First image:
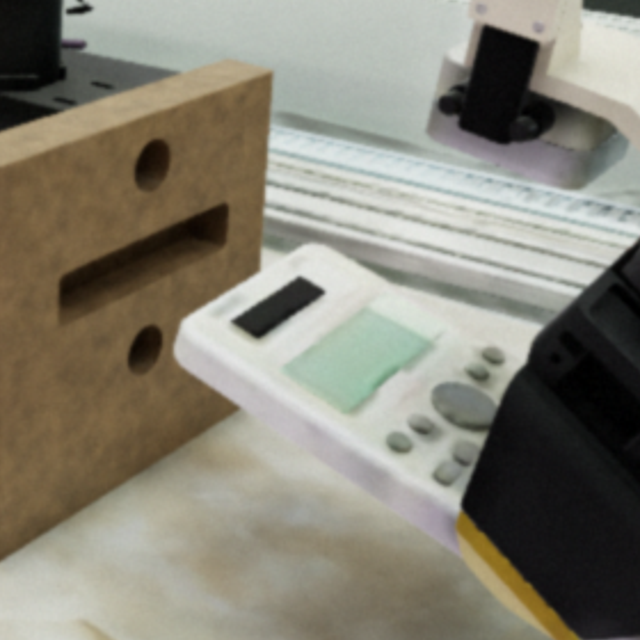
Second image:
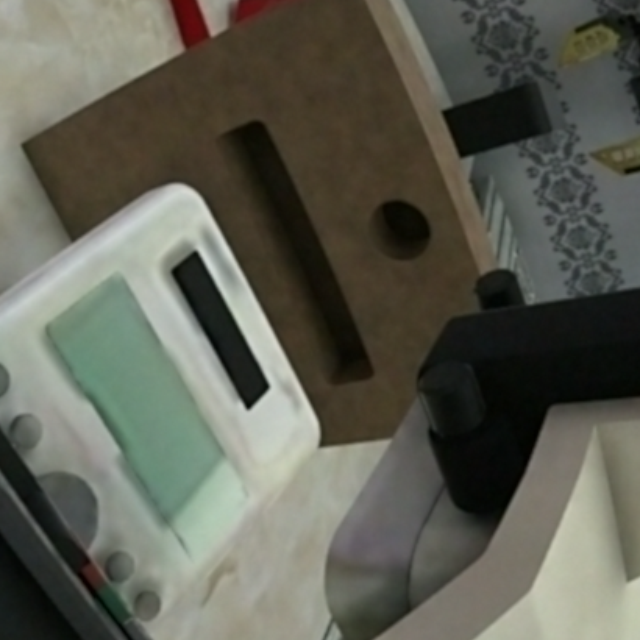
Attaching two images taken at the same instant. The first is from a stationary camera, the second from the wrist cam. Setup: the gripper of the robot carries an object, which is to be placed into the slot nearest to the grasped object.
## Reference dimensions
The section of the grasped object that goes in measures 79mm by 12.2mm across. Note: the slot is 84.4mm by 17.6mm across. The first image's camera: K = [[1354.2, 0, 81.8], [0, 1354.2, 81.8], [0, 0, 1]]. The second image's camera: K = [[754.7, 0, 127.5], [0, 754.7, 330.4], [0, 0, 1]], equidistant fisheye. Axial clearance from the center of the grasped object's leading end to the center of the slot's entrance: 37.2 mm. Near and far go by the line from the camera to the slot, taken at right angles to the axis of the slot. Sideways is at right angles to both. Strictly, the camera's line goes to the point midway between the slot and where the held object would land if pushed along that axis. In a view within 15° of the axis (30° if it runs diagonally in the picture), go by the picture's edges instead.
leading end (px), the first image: (242, 291)
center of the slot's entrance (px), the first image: (149, 260)
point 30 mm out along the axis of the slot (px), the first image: (224, 289)
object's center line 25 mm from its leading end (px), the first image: (311, 335)
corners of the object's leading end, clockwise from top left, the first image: (177, 319), (308, 238), (298, 268), (167, 351)
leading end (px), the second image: (250, 315)
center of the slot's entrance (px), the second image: (299, 259)
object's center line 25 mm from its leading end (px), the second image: (188, 374)
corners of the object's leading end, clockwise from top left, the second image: (167, 193), (197, 182), (325, 430), (293, 428)
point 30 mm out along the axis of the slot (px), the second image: (257, 306)
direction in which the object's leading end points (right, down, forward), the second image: [0.67, -0.55, 0.50]
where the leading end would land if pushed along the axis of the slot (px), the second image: (304, 256)
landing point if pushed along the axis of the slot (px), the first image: (147, 255)
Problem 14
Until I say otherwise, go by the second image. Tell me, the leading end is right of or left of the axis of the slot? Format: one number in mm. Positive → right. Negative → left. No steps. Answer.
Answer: 0.4
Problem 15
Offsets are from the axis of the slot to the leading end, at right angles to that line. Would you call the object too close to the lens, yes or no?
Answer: Yes
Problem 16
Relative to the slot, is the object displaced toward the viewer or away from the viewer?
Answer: Toward the viewer
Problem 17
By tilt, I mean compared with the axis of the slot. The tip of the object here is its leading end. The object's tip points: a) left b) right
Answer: b
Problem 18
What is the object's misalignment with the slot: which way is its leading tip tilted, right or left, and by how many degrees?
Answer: Right, 3 degrees
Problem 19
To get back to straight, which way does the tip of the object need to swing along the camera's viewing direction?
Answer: Away from the camera
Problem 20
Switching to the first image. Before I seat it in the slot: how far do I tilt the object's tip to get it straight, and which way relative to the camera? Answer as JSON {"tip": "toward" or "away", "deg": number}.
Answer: {"tip": "away", "deg": 10}
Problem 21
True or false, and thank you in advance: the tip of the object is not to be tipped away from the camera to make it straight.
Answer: False
